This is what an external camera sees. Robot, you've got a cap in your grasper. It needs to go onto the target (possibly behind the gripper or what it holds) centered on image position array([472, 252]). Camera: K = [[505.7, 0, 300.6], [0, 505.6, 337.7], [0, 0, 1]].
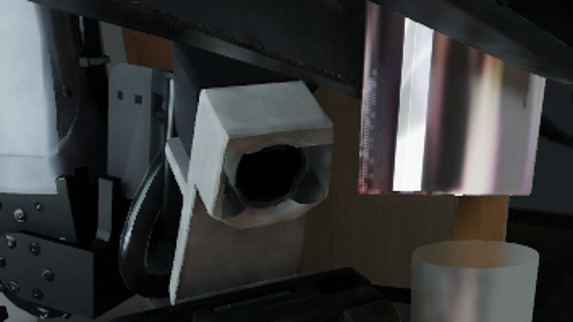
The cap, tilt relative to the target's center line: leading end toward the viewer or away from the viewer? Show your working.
If it were straight, the cap would be seen about 82° from end-on
It's seen about 90° from end-on
Its tail end leans 90 - 82 = 8° away from the viewer, so its leading end points toward the viewer
Answer: toward
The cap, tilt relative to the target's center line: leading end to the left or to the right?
left
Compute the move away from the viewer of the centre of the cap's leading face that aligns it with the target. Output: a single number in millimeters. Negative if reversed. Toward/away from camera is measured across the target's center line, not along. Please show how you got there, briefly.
Leading end at (441, 194), target at (472, 252)
Gap along the axis ≈ 9.1 mm
Pushed straight on, it lands at (438, 258)
Its miss has a component of 6.8 px toward the viewer
Scale that way ≈ 1.68 px/mm
Offset = 6.8 / 1.68 = 4.0 mm
Answer: 4.0
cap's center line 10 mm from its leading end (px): (447, 116)
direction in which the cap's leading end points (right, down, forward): [-0.01, 0.96, 0.27]
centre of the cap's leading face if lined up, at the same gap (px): (477, 189)
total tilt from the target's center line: 8°
